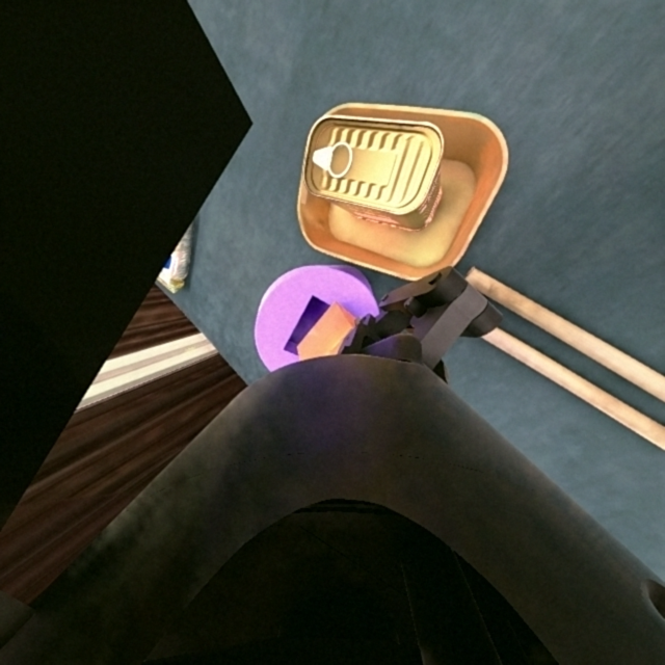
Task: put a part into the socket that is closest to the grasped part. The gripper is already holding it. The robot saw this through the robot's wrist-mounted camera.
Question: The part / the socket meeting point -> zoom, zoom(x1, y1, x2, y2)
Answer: zoom(240, 270, 440, 470)
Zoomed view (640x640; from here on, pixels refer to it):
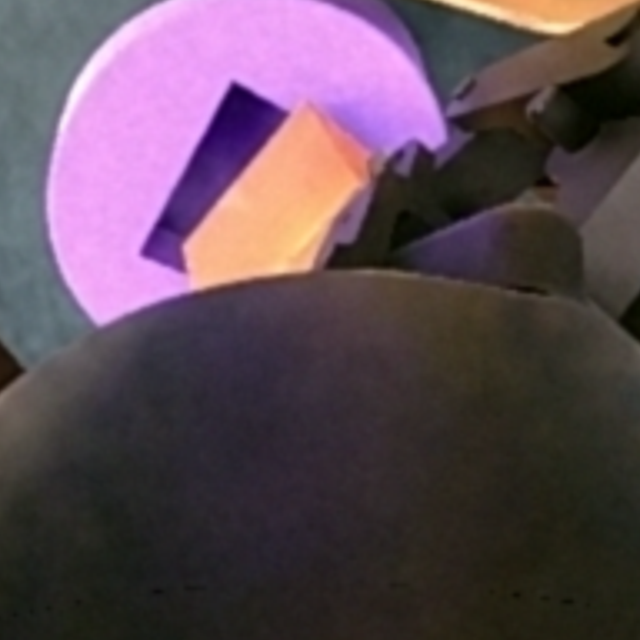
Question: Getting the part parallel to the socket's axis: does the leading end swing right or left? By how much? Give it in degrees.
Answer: 0°
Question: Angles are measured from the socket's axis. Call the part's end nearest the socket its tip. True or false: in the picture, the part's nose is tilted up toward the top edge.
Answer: True
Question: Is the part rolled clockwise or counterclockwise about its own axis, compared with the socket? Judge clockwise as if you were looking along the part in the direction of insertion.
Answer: Clockwise
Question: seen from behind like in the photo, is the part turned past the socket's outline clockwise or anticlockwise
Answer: clockwise
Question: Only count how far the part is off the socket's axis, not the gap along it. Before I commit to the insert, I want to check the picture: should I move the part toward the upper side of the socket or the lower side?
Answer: Move it toward the upper side in the picture.
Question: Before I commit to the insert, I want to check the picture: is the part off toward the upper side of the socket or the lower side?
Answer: It's off toward the lower side in the picture.
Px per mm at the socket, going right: 3.3
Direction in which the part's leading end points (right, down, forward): [-0.25, -0.43, 0.87]
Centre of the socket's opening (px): (264, 207)
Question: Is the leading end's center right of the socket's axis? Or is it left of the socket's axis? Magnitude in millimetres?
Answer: Right, 11 mm
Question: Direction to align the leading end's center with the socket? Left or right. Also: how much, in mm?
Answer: Left, 11 mm
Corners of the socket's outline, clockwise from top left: (231, 79), (387, 163), (292, 317), (135, 255)
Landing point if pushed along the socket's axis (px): (301, 210)
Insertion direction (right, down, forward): [-0.26, -0.36, 0.90]
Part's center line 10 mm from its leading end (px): (317, 236)
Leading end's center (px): (307, 219)
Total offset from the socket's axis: 11 mm
